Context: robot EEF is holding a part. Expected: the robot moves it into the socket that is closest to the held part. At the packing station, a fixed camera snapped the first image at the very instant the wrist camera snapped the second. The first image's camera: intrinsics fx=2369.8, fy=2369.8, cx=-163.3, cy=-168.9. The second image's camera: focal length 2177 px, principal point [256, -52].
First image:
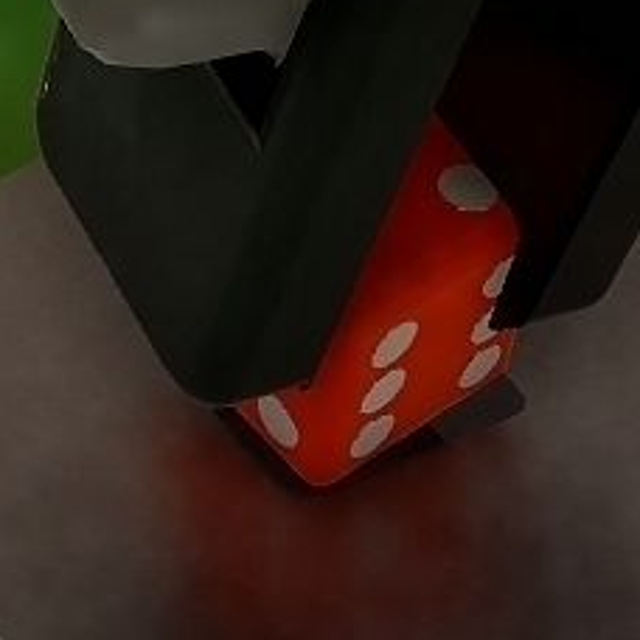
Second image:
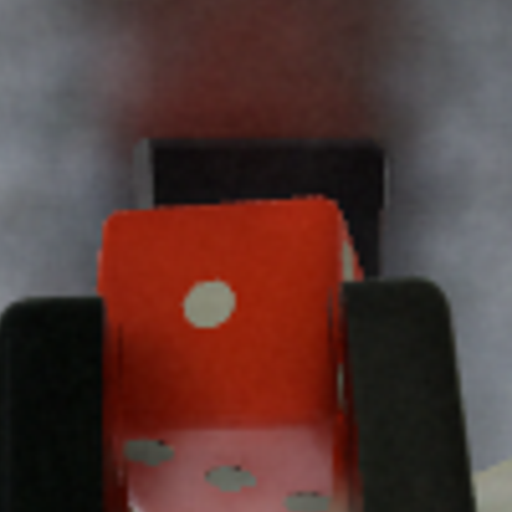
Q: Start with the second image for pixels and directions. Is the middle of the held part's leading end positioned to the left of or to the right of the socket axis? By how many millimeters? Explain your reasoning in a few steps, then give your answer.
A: Leading end at [244, 256], socket at [261, 230]
Gap along the axis ≈ 2.3 mm
Pushed straight in, it lands at [245, 232]
Its miss has a component of 15.3 px to the left
Scale that way ≈ 15.11 px/mm
Offset = 15.3 / 15.11 = 1.0 mm
Answer: 1.0 mm left
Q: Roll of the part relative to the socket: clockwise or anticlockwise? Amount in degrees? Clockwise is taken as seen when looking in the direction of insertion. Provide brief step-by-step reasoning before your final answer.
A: Across its leading end, its midline runs from [130, 264] to [360, 249]
Matched to the socket, that would run from [127, 253] to [361, 260]
So it's rolled about 10° anticlockwise
Answer: 10° anticlockwise
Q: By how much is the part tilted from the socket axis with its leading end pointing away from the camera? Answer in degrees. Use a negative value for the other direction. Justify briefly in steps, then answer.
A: If it were straight, the part would be seen about 45° from end-on
It's seen about 60° from end-on
Its rear end leans 60 - 45 = 15° further from the camera, so its leading end points nearer to the camera
Answer: -15
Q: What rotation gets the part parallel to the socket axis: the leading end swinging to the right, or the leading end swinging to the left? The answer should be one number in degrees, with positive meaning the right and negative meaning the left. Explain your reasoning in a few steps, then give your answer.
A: Leading end at [244, 256]
10 mm back along its center line: [235, 396]
If it were straight, that would be at [236, 372]
The difference has a component of 0.3 px to the left
At about 16.09 px/mm, that's 0.3 / 16.09 = 0.0 mm
Its rear end leans asin(0.0 / 10) = 0° that way
Answer: 0
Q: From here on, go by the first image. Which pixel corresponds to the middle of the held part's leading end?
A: [323, 346]
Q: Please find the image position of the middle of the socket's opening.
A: [336, 369]
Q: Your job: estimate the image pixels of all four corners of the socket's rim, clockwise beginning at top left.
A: [145, 334], [374, 252], [538, 406], [292, 503]
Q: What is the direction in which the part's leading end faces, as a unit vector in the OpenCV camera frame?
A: [0.01, 0.75, 0.66]
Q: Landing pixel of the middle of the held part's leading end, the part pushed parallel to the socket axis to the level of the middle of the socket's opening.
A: [323, 376]
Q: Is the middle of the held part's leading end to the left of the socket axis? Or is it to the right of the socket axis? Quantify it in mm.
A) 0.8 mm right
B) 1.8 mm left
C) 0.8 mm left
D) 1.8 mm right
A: C
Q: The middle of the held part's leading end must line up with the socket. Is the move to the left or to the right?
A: Right
